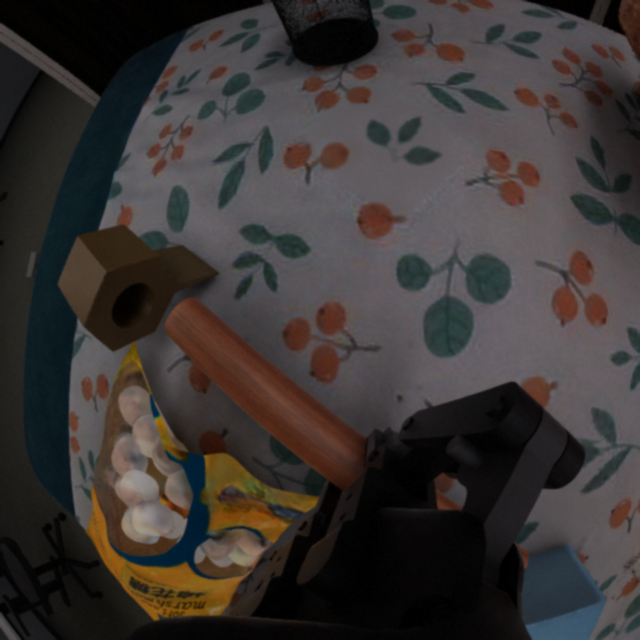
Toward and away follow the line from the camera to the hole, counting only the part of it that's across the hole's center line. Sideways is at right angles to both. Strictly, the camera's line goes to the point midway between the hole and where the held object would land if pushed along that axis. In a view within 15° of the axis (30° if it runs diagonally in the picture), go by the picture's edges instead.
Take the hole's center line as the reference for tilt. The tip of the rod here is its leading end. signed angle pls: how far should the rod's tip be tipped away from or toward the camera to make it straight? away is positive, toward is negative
+7°
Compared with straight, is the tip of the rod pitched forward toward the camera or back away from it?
The tip is pitched forward toward the camera.
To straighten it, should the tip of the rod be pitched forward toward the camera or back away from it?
The tip should be pitched back away from the camera.
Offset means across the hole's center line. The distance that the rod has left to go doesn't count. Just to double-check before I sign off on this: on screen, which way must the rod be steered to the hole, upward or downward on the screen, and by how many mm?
Downward, 16.1 mm
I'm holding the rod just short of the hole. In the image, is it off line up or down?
up
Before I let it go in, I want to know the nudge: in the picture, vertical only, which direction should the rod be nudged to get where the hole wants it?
Down
